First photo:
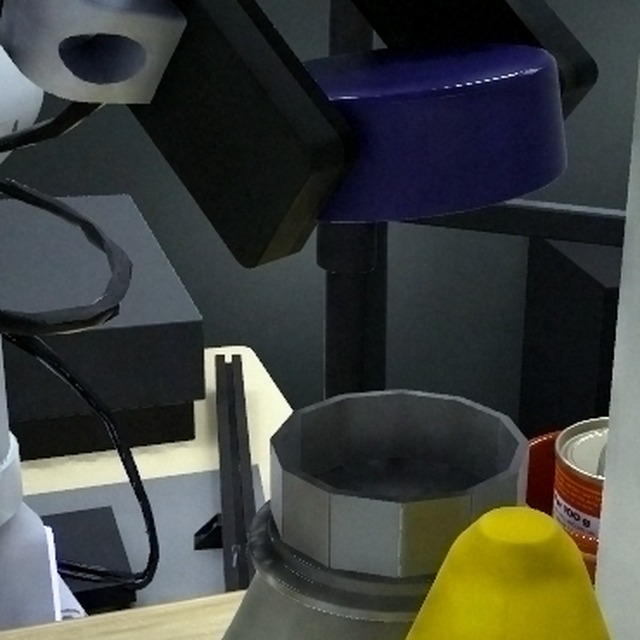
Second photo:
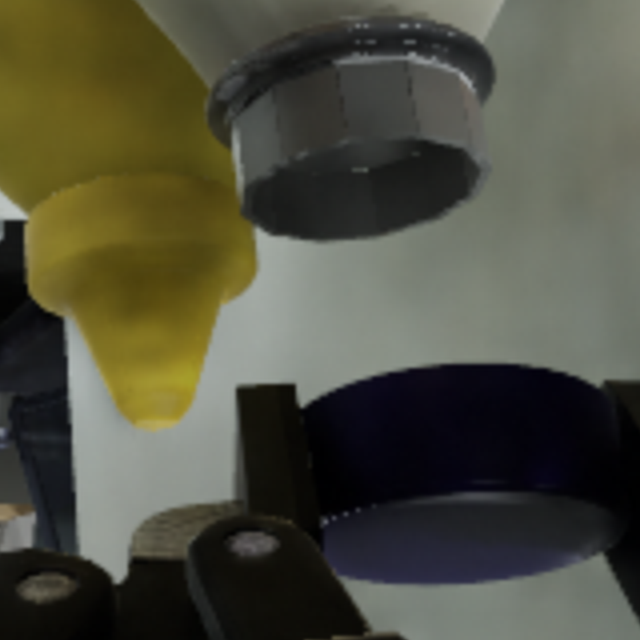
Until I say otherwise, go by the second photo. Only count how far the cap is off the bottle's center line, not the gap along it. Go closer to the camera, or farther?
Farther.
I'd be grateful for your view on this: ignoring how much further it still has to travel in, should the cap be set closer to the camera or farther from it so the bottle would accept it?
farther
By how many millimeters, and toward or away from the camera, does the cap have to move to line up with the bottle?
3 mm away from the camera.
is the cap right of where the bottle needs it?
yes
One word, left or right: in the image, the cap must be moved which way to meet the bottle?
left
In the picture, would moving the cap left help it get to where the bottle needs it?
Yes
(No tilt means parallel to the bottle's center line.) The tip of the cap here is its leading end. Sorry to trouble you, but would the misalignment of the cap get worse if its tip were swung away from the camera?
Yes
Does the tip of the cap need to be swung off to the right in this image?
No.
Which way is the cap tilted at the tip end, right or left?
Right
